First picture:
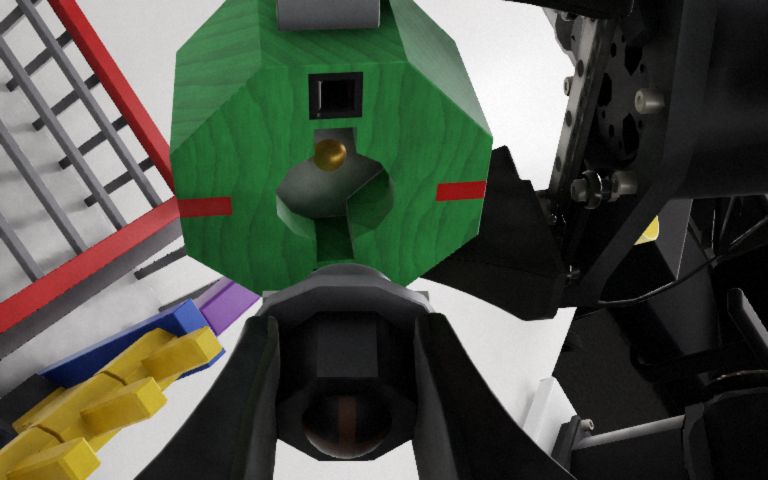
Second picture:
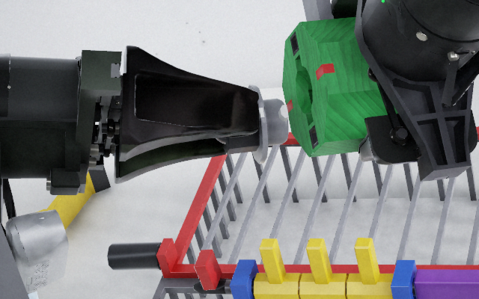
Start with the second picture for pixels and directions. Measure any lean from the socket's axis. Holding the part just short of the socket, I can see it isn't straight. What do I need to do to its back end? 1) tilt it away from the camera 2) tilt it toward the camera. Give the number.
2

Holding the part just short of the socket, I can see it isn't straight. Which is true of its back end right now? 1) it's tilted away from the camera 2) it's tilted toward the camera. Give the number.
1

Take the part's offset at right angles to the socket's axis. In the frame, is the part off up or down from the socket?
down

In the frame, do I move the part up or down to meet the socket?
up

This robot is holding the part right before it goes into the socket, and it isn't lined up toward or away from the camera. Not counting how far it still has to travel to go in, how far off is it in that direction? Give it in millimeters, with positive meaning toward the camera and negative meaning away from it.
+5.0 mm

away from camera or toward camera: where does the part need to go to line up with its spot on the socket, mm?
away from camera, 5.0 mm
